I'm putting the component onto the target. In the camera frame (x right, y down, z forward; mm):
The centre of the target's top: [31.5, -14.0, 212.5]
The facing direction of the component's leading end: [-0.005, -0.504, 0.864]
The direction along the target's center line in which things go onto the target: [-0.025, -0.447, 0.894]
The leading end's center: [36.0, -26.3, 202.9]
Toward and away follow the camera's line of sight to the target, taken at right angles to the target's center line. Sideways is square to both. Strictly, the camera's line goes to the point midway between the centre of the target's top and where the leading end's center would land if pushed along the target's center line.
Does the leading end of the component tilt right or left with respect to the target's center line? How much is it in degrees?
right, 3°

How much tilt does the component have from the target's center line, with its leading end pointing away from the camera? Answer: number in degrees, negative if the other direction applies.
-3

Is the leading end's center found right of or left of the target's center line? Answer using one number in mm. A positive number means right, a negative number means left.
11

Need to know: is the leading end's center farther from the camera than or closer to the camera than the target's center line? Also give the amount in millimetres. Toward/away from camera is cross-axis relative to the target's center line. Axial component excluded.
closer, 12 mm
